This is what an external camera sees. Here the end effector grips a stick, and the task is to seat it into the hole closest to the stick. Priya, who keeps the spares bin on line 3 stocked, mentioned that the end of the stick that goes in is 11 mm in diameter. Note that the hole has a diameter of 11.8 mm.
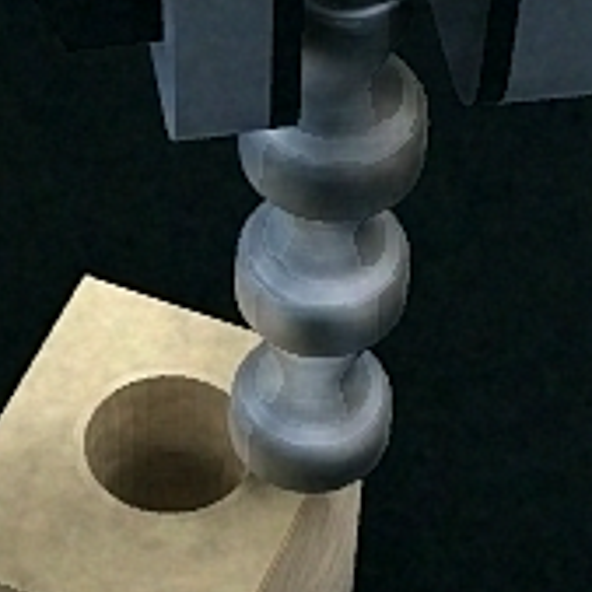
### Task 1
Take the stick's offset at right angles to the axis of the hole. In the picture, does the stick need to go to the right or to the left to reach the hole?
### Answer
It needs to go to the left.
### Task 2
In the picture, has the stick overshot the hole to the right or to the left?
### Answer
It has overshot to the right.
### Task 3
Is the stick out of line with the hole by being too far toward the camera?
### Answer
No
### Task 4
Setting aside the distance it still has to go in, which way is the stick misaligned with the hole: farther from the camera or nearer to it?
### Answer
Farther
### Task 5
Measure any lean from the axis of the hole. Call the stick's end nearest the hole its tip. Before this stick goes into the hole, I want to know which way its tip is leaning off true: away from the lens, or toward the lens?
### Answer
Away from the lens
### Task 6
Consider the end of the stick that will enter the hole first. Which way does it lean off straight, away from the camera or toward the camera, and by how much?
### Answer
Away from the camera, 4°
